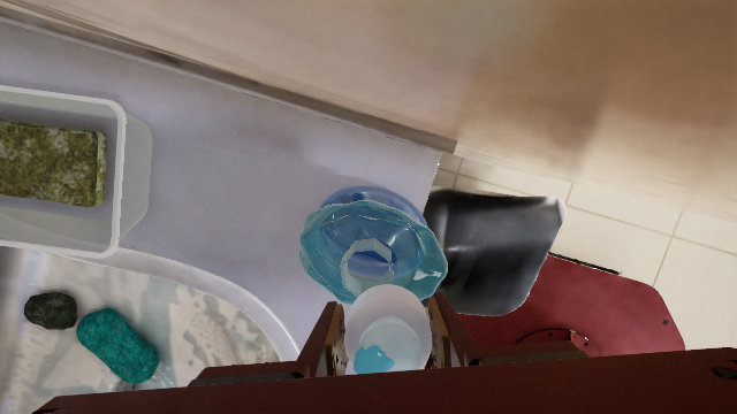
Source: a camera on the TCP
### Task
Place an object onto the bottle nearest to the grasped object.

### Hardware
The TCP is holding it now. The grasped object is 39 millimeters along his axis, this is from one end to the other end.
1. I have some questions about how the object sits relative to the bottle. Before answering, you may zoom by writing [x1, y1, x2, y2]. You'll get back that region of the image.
[290, 174, 530, 414]
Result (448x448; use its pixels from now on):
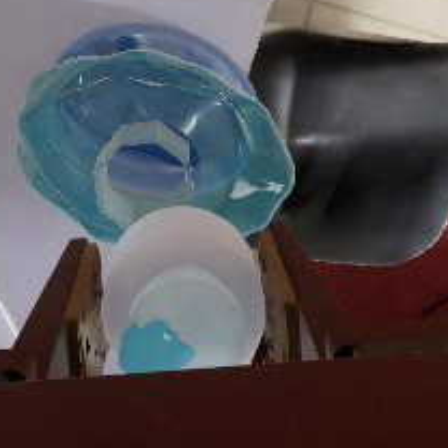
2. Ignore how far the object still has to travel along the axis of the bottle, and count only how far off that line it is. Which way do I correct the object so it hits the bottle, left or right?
left
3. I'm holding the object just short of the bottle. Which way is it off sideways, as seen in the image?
Right.
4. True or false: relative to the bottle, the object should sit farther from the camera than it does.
False
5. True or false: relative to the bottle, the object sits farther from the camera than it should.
True
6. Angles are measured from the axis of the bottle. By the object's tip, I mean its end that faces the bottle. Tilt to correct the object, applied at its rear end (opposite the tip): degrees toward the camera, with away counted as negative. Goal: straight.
-4°
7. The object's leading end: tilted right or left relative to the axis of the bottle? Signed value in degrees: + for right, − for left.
0
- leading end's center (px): (182, 279)
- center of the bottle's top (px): (143, 185)
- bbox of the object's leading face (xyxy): [108, 206, 256, 351]
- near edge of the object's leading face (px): (185, 206)
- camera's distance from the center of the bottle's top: 22.0 cm
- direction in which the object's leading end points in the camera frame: [0.03, -0.06, 1.00]
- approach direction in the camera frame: [0.03, -0.14, 0.99]
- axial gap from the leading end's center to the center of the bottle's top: 34.8 mm
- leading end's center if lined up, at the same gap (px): (138, 231)
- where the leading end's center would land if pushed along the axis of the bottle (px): (180, 226)
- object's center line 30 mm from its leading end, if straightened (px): (184, 344)
